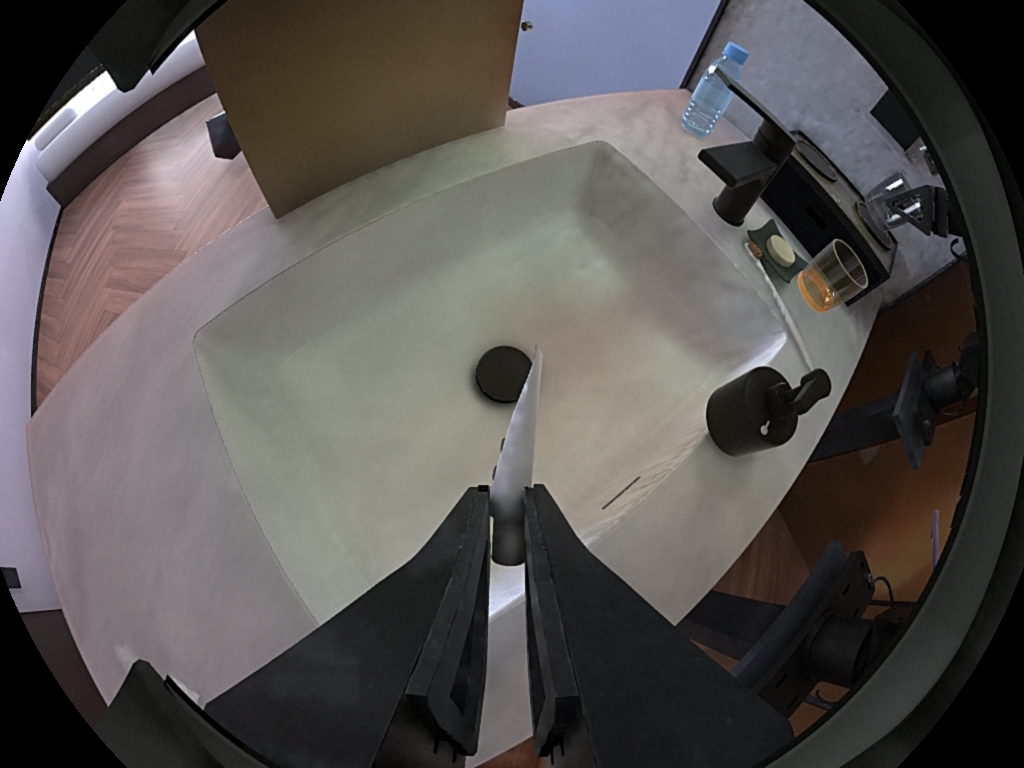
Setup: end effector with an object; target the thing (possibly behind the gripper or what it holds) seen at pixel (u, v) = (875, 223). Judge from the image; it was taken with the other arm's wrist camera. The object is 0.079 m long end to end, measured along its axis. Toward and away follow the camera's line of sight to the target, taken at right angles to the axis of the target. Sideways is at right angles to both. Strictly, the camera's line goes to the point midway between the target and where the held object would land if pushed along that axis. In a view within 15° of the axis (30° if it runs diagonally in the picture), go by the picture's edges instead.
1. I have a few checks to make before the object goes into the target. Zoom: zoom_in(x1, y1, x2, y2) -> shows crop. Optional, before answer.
zoom_in(810, 160, 920, 270)
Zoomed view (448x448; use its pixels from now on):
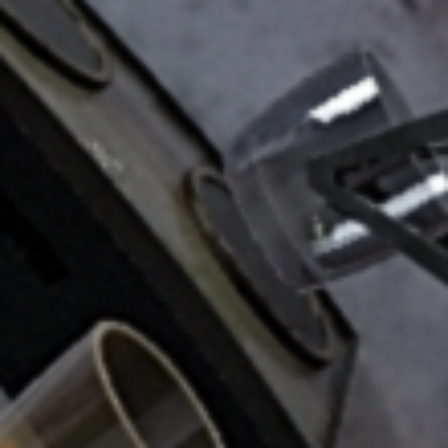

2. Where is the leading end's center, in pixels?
[263, 218]

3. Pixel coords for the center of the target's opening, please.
[266, 260]

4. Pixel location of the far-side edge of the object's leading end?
[276, 208]

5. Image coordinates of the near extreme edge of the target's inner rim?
[249, 277]

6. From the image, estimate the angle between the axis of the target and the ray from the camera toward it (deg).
76

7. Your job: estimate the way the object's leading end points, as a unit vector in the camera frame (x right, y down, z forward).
[-0.19, 0.16, 0.97]

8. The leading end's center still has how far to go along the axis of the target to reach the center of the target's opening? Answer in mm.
15 mm

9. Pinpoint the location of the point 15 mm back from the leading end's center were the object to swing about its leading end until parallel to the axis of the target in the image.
[287, 196]

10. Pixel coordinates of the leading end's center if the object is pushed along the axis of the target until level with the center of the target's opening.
[240, 239]

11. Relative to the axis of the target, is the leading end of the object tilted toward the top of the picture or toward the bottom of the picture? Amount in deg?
10° up

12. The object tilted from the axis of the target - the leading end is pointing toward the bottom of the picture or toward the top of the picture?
Up
